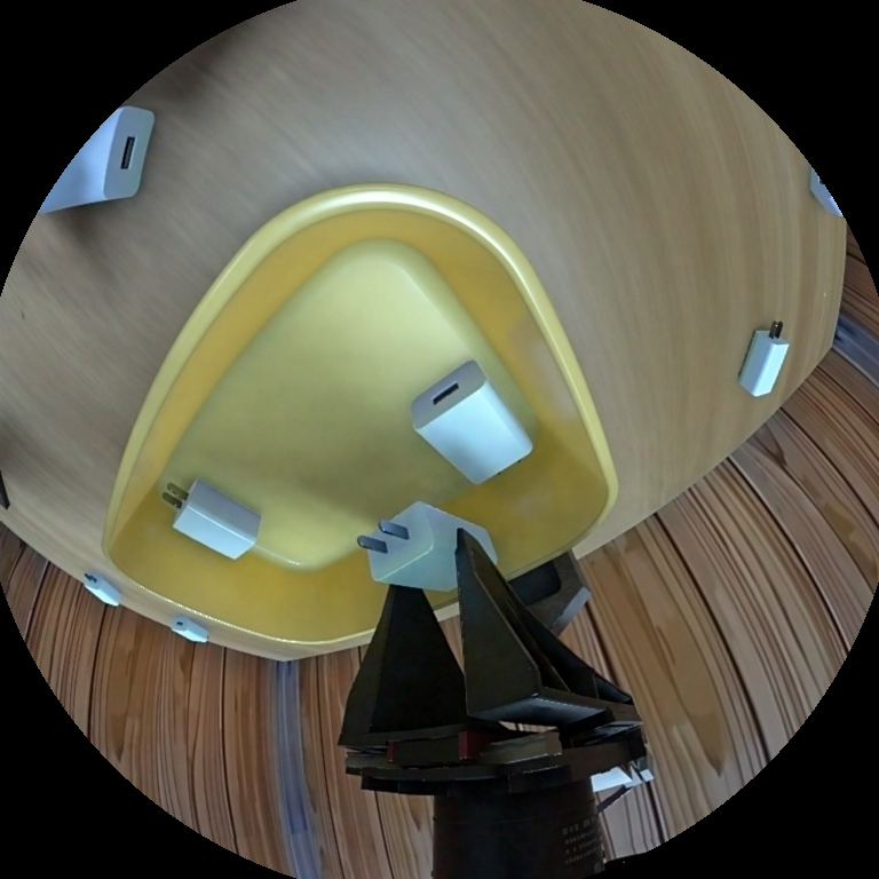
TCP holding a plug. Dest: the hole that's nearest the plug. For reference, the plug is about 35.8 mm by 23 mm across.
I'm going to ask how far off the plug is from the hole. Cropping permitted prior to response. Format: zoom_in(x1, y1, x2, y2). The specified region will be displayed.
zoom_in(300, 410, 630, 740)
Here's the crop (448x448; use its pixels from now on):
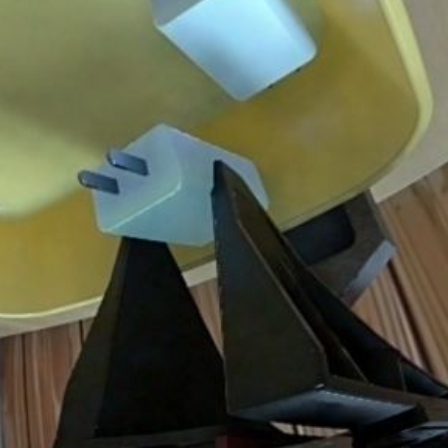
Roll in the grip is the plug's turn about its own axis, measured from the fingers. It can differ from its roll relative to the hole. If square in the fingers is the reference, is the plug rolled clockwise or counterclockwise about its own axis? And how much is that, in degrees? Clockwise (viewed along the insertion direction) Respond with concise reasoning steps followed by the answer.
Across its leading end, its midline runs from (214,178) to (232,231)
Square in the fingers, that would run from (214,178) to (232,231)
So it's rolled about 0°
=> 0°
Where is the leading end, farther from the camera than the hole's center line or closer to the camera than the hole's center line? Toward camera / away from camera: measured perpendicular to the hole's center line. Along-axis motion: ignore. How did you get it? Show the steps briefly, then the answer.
Leading end at (223,204), hole at (305,235)
Gap along the axis ≈ 44.9 mm
Pushed straight in, it lands at (273,229)
Its miss has a component of 30.2 px farther from the camera
Scale that way ≈ 1.96 px/mm
Offset = 30.2 / 1.96 = 15.4 mm
=> farther
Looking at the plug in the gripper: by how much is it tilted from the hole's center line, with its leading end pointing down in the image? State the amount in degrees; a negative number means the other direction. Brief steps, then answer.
Leading end at (223,204)
50 mm back along its center line: (125,178)
If it were straight, that would be at (134,155)
The difference has a component of 23.7 px down in the image
At about 3.36 px/mm, that's 23.7 / 3.36 = 7.1 mm
Its back end leans asin(7.1 / 50) = 8° that way, so its leading end points up in the image
=> -8
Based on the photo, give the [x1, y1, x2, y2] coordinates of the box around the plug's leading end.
[180, 155, 272, 249]
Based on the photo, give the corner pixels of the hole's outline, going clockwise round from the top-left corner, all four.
(256,226), (335,186), (359,243), (272,282)
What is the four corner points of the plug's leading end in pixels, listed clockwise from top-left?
(180,198), (250,155), (272,209), (195,249)
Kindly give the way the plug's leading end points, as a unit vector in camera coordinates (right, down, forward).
[0.62, 0.42, 0.66]
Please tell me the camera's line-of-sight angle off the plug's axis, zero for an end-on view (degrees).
36°
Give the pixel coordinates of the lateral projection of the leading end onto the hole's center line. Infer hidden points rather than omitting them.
(259,211)
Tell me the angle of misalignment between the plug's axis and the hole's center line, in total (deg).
8°
